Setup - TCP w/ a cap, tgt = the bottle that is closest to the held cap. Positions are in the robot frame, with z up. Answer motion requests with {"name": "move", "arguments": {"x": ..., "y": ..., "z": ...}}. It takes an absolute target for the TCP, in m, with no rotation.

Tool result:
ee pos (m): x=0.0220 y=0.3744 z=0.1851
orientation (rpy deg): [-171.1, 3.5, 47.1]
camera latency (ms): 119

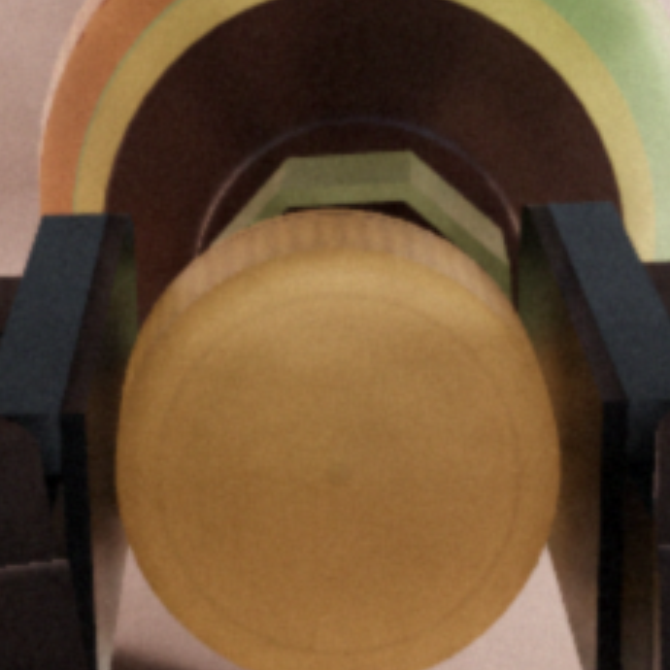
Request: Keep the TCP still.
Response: {"name": "move", "arguments": {"x": 0.0220, "y": 0.3744, "z": 0.1851}}
